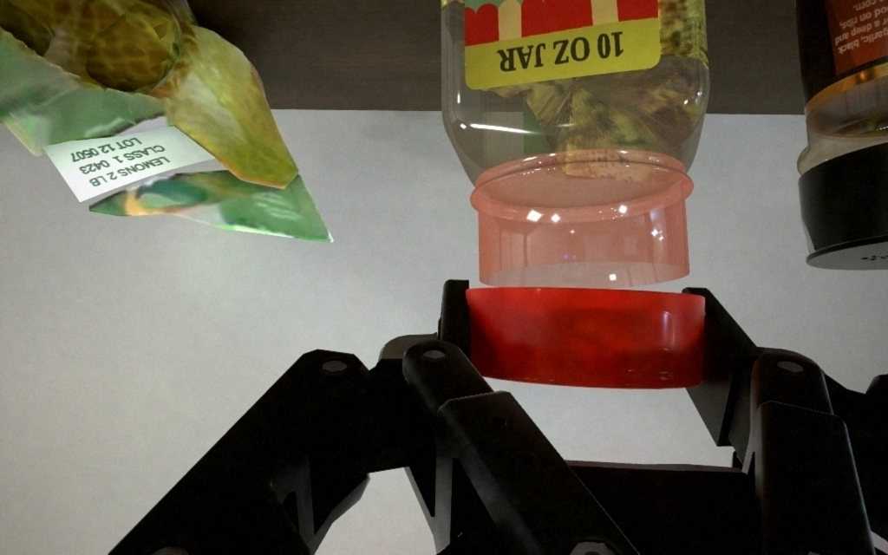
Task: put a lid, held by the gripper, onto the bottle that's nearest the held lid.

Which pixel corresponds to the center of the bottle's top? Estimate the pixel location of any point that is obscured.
(577, 201)
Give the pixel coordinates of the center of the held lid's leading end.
(580, 293)
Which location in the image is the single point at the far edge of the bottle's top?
(578, 225)
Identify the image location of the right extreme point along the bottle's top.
(693, 194)
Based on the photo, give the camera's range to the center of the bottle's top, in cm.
16.1 cm
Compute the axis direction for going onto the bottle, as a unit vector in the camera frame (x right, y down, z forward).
[-0.01, -0.99, 0.14]
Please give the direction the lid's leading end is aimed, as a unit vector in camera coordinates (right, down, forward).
[0.04, -1.00, 0.06]
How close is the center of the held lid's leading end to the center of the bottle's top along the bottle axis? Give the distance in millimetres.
21.9 mm
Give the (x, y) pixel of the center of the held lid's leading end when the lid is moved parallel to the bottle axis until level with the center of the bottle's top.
(577, 204)
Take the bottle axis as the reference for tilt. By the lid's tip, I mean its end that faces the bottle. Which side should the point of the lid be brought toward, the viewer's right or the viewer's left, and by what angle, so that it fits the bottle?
The viewer's left, 4°
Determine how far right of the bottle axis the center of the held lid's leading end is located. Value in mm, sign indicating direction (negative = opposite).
-0.2
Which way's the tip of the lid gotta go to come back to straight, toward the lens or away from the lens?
Away
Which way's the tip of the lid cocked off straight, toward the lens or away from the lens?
Toward
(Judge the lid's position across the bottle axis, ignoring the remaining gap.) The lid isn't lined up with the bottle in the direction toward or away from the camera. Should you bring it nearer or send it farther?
Nearer
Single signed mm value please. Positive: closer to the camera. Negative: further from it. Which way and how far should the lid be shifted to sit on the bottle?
2.8
